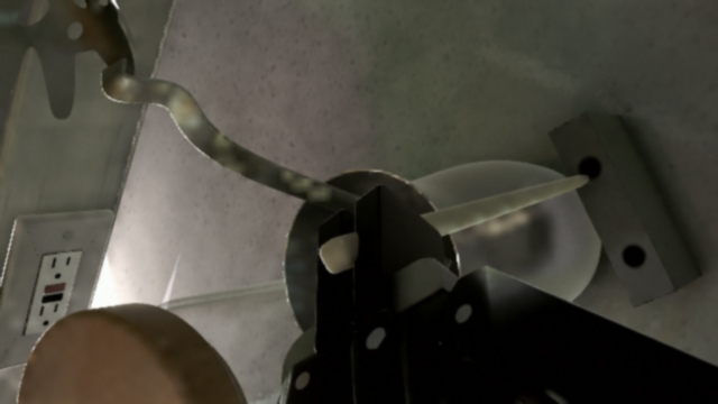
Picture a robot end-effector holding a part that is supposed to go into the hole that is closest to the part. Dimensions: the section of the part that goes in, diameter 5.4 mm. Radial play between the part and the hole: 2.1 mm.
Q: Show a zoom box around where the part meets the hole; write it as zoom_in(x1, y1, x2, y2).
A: zoom_in(520, 130, 640, 250)
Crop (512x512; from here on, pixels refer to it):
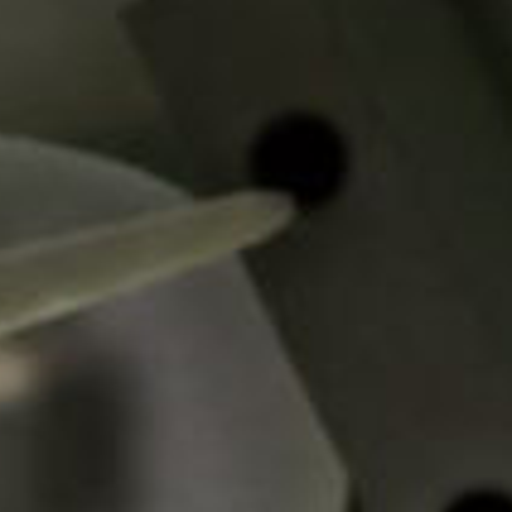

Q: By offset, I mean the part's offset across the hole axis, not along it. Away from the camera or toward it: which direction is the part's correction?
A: Toward the camera.

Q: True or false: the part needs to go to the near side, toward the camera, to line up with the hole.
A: True

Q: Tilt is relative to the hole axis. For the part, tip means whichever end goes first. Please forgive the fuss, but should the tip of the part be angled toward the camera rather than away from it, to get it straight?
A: Yes

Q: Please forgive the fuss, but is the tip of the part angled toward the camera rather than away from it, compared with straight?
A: No

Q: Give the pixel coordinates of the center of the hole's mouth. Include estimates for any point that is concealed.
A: (298, 161)

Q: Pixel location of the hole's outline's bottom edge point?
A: (301, 207)

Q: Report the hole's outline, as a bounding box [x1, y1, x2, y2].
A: [253, 115, 344, 207]

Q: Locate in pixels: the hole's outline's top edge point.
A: (295, 115)

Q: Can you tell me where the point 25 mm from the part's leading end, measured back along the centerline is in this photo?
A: (229, 223)

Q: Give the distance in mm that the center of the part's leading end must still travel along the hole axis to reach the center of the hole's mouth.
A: 2.3 mm

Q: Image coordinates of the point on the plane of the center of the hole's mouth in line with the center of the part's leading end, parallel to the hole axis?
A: (291, 206)

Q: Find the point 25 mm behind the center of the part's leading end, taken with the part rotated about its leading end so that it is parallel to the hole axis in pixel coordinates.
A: (199, 213)
